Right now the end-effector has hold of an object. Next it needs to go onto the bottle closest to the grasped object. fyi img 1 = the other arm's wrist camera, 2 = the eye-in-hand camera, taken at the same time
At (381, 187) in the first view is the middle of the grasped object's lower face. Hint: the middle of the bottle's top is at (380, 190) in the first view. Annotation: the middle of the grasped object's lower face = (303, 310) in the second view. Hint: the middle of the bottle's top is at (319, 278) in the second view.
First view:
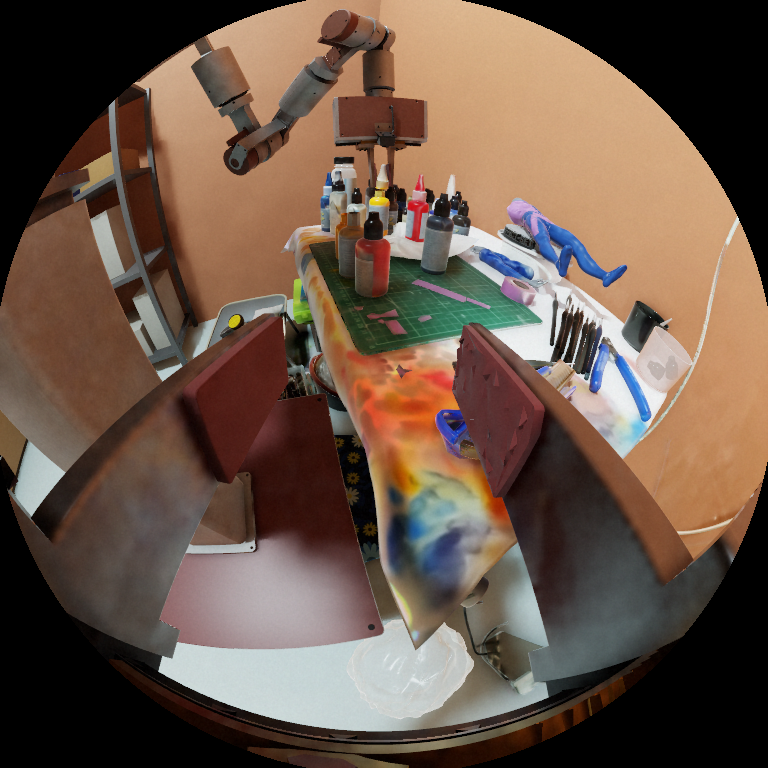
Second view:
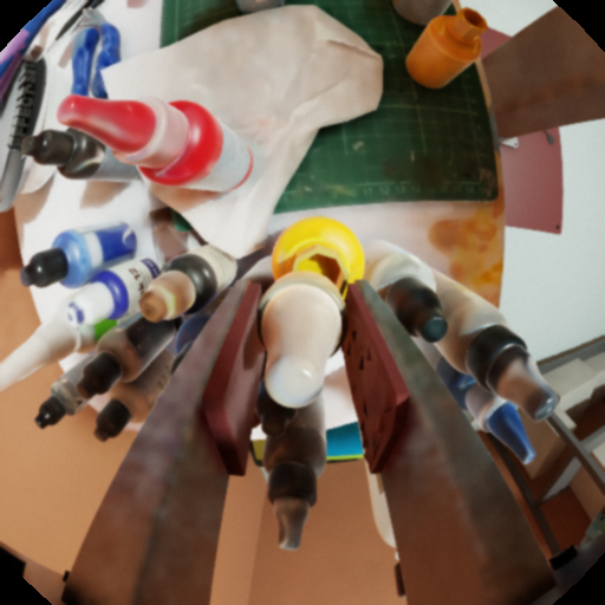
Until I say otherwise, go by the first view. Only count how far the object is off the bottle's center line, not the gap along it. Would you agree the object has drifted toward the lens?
No
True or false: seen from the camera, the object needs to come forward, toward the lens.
True
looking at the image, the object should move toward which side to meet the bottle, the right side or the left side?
the left side
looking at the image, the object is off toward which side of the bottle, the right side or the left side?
the right side
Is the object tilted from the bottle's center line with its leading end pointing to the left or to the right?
Left
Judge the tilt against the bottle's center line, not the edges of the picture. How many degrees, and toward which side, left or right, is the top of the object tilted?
2 degrees, right
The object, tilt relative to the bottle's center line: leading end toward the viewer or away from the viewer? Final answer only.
Away
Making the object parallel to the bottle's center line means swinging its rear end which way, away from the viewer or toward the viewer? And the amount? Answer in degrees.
9° away
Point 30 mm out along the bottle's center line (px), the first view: (380, 174)
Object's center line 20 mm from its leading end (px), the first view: (382, 177)
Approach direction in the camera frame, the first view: [-0.06, 0.68, 0.73]
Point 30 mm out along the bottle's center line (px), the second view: (321, 318)
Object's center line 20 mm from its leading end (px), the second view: (301, 329)
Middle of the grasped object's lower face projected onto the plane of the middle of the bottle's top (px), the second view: (304, 304)
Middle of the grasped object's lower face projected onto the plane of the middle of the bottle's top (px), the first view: (381, 190)
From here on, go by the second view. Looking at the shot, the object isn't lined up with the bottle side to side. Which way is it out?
Left
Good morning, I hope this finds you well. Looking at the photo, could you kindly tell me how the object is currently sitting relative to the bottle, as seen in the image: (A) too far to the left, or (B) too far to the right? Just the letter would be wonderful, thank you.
A
